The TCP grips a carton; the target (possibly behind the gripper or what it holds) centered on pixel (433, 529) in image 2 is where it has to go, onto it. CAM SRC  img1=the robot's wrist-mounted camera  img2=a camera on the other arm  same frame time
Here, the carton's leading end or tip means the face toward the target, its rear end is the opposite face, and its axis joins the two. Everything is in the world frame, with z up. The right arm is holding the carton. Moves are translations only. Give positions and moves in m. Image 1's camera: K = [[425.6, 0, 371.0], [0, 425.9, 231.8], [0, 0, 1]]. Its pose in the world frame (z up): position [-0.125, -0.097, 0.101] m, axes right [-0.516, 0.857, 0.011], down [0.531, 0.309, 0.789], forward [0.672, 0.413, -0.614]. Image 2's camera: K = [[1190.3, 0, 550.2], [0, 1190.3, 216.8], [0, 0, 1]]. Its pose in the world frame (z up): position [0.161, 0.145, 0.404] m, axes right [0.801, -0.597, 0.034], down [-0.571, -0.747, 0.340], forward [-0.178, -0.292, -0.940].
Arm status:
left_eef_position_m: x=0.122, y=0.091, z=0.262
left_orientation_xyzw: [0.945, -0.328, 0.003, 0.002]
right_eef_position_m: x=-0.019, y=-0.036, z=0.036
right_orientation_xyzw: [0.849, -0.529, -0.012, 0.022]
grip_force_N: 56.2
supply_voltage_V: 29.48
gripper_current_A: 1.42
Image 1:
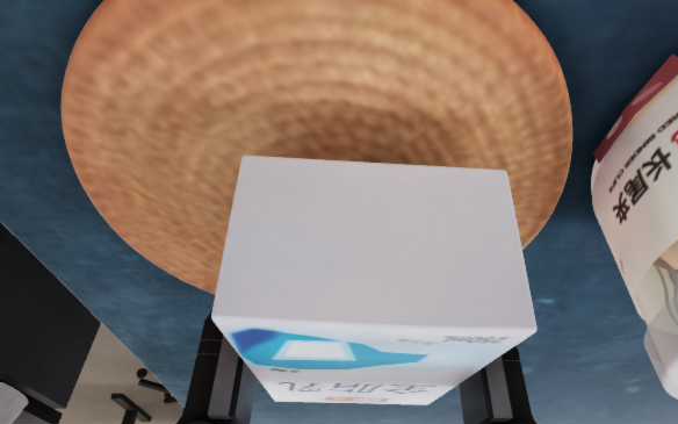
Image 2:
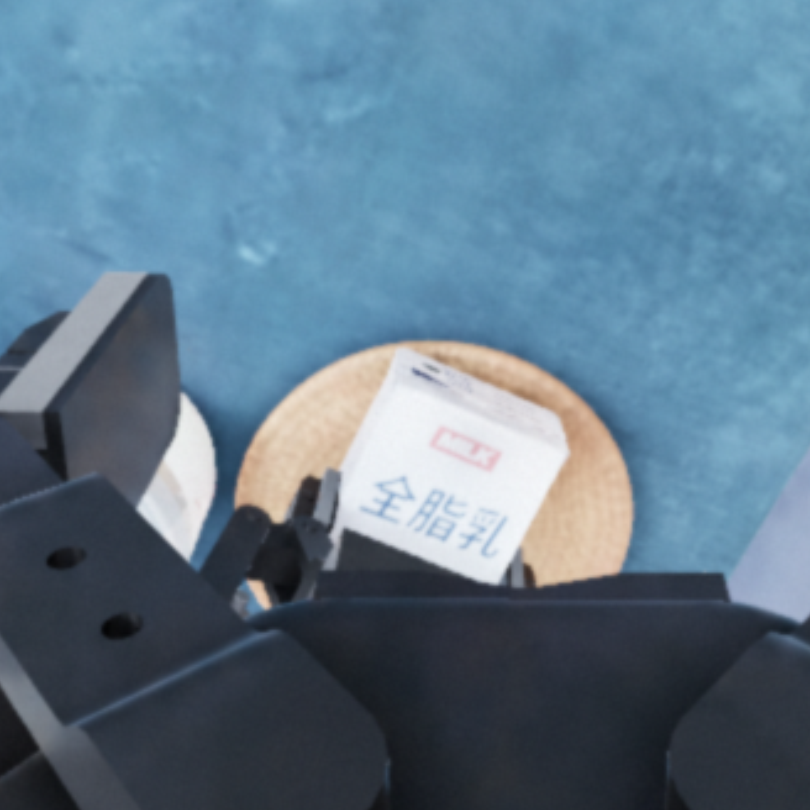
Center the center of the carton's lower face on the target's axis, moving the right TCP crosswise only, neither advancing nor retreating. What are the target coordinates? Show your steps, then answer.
Now at x=-0.019, y=-0.036, z=0.036
Move by x=-0.007, y=-0.018, z=0.000
x: -0.019 - 0.007 = -0.026
y: -0.036 - 0.018 = -0.054
z: 0.036 + 0.000 = 0.036
=> x=-0.026, y=-0.054, z=0.036
